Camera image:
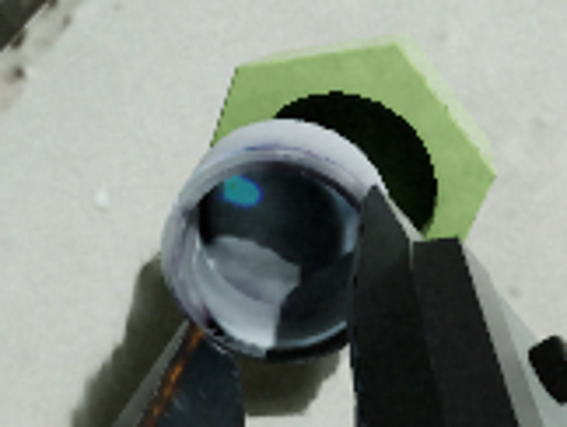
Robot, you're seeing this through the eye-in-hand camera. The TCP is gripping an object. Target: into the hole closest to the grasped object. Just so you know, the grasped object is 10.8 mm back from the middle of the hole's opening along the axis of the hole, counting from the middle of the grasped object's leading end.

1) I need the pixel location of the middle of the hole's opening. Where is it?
(336, 193)

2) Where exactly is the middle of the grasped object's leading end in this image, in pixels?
(287, 220)

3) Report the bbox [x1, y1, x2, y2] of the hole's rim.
[239, 92, 436, 287]

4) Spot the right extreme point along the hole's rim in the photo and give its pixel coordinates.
(437, 197)

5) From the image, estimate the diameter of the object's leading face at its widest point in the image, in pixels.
208

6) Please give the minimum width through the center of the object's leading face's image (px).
192

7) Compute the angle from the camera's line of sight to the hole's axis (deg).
15.7

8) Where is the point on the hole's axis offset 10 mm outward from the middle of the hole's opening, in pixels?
(327, 210)

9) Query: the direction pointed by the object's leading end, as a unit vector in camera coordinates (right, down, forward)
[0.07, -0.43, 0.90]

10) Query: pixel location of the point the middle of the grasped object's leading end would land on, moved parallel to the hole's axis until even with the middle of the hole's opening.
(300, 201)

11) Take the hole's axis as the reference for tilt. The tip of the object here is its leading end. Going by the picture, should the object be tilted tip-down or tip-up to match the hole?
tip-down

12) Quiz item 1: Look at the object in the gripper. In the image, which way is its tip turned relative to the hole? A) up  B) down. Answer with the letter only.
A

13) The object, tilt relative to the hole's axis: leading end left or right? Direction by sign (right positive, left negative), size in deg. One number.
-4.2

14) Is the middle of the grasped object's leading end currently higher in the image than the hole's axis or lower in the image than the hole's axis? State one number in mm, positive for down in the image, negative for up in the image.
1.4

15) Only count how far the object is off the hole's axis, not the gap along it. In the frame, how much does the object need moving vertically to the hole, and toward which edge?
1.4 mm, toward the top edge
